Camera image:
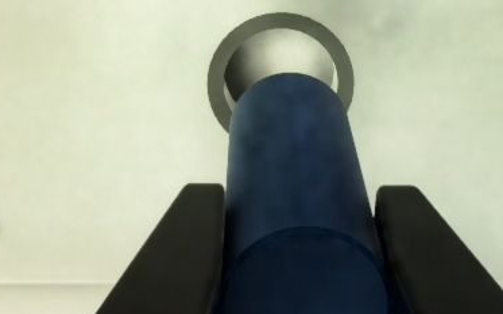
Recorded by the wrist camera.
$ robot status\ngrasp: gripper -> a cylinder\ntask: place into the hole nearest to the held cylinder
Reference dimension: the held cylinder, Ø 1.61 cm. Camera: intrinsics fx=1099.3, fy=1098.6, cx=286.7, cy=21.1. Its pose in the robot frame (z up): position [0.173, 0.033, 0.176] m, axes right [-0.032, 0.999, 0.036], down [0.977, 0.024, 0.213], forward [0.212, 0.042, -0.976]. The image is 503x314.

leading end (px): (289, 128)
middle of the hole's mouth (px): (280, 84)
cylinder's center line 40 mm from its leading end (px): (301, 264)
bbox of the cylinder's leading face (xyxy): [229, 71, 348, 183]
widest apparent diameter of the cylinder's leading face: 119 px
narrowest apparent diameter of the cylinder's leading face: 112 px
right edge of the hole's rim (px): (338, 77)
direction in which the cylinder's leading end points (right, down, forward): [-0.03, -0.25, 0.97]
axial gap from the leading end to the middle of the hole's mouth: 16.2 mm
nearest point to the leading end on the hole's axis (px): (284, 116)
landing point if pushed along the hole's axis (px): (285, 95)
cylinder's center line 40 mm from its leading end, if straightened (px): (304, 251)

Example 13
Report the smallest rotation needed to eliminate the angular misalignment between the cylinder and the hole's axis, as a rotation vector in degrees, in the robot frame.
[0, -2, 0]

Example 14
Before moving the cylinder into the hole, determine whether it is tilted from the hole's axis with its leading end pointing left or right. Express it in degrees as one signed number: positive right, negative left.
1

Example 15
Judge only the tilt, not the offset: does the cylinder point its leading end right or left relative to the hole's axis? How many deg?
right, 1°

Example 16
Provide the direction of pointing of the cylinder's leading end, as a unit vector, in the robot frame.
[-0.03, 0.01, -1.00]

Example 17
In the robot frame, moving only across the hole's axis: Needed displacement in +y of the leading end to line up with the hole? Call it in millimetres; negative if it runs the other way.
-0.7

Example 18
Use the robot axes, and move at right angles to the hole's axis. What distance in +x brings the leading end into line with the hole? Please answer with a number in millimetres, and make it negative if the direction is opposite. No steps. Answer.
-1.6

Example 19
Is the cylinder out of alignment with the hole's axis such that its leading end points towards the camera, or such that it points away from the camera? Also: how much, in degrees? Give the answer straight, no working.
towards, 2°

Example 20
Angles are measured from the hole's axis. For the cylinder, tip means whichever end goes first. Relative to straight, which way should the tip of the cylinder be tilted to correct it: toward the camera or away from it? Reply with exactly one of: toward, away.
away

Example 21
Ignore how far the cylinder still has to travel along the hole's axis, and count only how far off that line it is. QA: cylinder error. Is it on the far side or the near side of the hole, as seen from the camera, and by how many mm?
Far side, 1.7 mm

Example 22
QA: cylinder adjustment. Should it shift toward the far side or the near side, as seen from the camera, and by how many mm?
Near side, 1.7 mm
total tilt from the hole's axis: 2°
